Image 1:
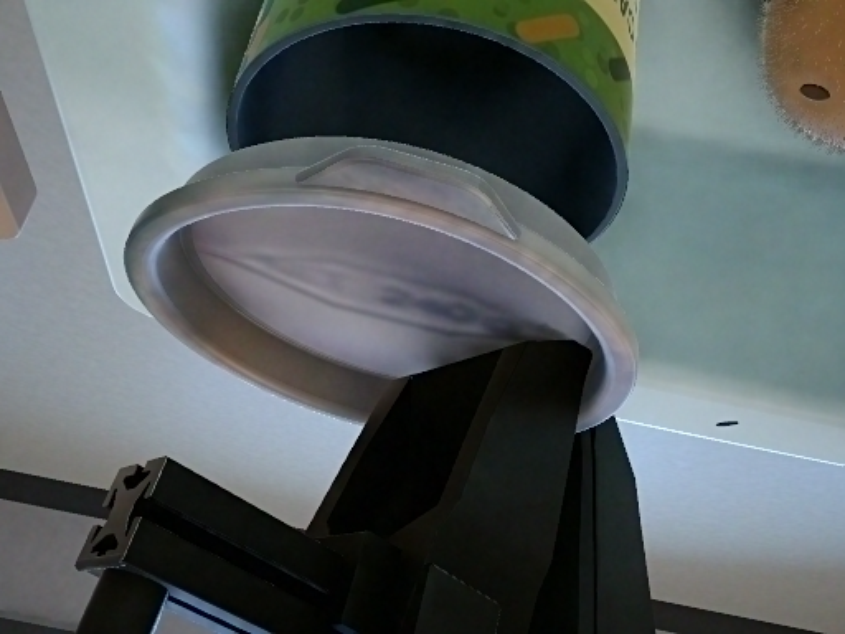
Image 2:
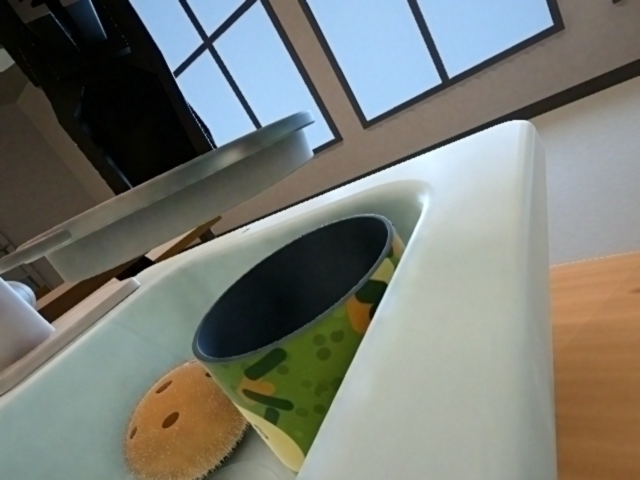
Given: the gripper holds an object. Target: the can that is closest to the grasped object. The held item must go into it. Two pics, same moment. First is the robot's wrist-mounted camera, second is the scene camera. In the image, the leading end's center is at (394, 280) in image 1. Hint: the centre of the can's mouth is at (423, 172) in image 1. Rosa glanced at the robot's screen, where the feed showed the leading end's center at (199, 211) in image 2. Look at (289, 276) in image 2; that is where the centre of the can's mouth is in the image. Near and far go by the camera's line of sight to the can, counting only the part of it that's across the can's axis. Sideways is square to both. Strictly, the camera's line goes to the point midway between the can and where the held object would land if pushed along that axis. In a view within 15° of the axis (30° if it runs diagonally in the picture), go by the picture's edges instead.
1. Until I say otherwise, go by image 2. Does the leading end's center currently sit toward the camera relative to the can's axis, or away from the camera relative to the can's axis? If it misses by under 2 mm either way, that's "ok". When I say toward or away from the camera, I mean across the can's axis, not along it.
Toward
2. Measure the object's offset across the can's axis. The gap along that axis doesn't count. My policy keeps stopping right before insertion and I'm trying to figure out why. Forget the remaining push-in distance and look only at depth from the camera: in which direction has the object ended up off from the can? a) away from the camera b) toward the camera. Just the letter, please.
b
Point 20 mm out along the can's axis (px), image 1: (401, 277)
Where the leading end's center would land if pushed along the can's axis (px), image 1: (429, 115)
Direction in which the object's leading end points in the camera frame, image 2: [0.42, 0.86, 0.28]
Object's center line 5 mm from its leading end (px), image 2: (188, 191)
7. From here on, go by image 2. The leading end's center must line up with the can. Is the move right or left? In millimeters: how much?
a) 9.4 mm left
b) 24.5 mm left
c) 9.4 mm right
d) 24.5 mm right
c
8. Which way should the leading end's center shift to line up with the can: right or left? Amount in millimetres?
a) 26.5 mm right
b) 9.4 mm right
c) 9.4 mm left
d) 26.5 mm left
b
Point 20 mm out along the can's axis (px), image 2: (250, 216)
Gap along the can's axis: 28.8 mm
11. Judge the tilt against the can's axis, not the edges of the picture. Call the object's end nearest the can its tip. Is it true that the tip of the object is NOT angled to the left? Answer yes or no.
no
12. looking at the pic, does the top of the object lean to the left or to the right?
right
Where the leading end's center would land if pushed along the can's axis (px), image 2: (267, 306)
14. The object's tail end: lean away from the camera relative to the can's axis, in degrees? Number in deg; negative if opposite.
+0.2
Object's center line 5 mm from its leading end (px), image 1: (385, 313)
